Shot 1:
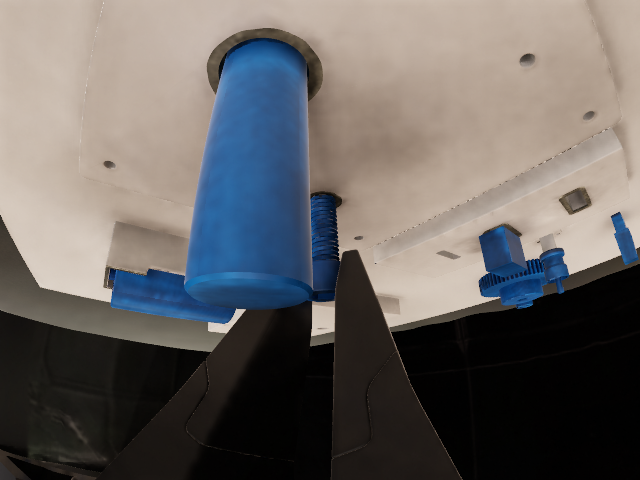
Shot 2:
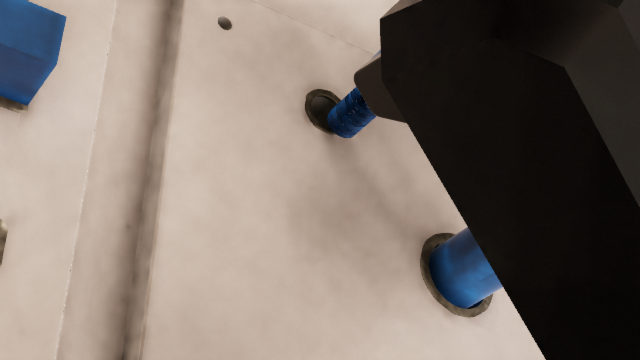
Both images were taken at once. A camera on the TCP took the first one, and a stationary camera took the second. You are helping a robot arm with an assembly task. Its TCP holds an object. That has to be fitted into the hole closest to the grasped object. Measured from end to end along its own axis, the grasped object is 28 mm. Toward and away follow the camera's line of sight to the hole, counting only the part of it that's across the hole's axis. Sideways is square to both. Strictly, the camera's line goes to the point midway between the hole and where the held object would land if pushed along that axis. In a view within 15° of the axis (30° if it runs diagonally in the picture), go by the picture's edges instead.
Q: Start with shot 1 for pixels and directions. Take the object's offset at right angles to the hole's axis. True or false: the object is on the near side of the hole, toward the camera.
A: True

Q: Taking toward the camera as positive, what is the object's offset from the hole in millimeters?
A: 5 mm
